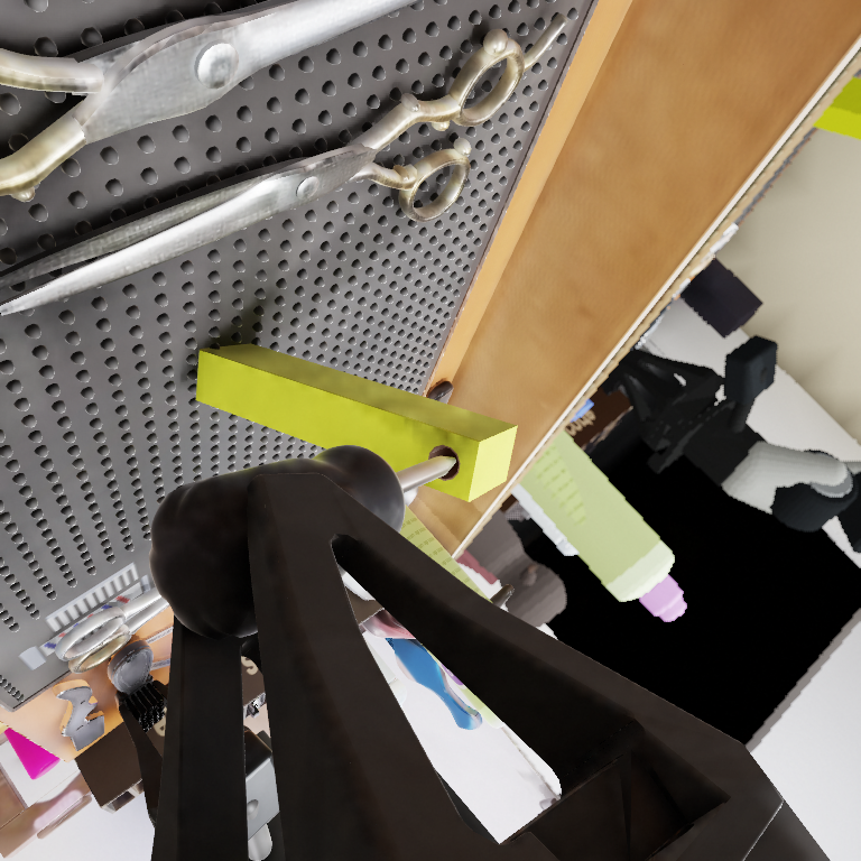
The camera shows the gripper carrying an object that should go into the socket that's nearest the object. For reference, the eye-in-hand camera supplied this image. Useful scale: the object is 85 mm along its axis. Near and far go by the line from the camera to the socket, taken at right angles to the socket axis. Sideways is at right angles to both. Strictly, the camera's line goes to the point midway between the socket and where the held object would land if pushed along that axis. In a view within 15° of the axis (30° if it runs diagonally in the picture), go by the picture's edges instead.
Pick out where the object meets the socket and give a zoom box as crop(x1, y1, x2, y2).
crop(370, 390, 510, 530)
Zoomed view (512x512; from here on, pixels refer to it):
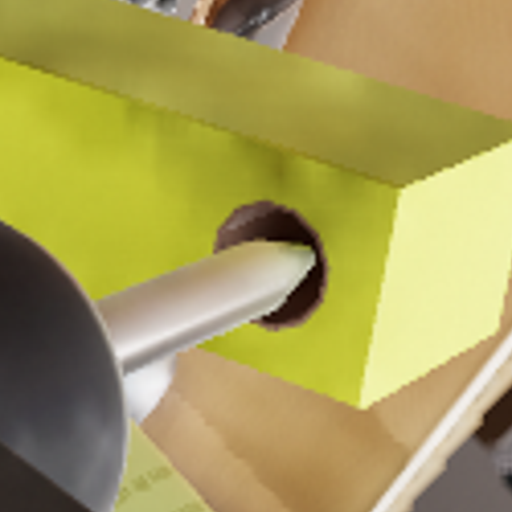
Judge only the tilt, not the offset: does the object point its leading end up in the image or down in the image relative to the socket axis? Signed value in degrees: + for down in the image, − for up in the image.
1
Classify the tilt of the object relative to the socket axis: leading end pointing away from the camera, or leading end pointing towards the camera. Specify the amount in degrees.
away, 1°
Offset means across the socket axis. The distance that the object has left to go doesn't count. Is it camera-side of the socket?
Yes.
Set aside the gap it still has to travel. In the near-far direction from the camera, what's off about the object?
It's too near the camera.
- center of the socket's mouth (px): (269, 265)
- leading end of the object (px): (307, 255)
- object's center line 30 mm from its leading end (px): (66, 356)
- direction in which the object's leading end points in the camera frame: [0.49, -0.16, 0.86]
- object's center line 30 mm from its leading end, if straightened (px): (64, 365)
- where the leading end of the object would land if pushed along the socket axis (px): (318, 250)
